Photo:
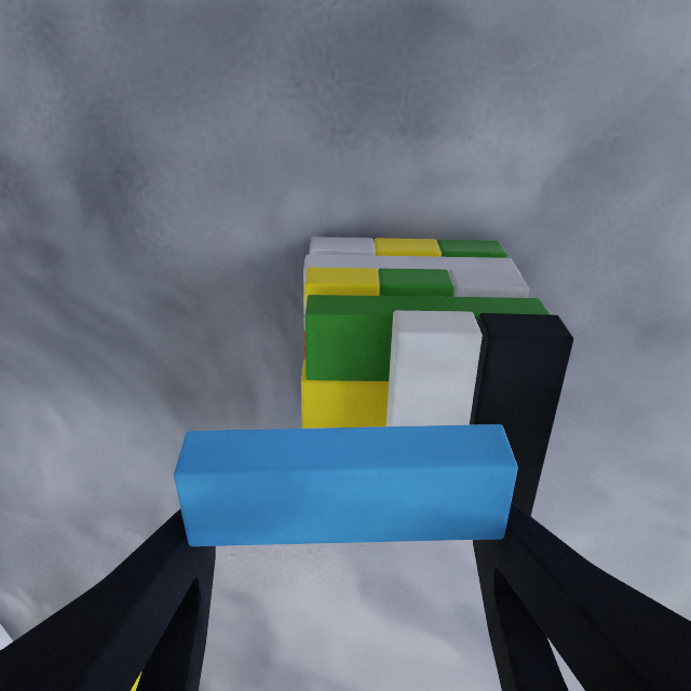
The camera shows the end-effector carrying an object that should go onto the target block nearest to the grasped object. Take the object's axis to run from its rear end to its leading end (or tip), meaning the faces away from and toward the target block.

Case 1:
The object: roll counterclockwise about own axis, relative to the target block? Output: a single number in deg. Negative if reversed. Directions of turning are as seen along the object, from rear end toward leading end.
+1

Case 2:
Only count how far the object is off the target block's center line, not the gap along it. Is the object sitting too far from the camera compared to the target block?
No

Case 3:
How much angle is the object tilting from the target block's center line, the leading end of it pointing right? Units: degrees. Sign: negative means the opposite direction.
-1

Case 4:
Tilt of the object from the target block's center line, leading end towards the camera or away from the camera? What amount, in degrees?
Towards, 4°

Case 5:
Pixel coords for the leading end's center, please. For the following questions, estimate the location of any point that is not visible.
(345, 462)

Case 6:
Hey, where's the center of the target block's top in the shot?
(344, 413)

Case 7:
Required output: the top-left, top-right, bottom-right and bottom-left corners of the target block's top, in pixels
(299, 381), (389, 381), (386, 443), (301, 442)

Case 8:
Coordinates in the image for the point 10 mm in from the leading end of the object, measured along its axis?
(346, 508)

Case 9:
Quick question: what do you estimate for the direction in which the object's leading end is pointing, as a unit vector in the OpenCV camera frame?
[-0.02, -0.55, 0.84]

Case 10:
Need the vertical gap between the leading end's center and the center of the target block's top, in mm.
31.6 mm

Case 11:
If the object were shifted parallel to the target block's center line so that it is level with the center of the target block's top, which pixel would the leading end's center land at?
(344, 365)
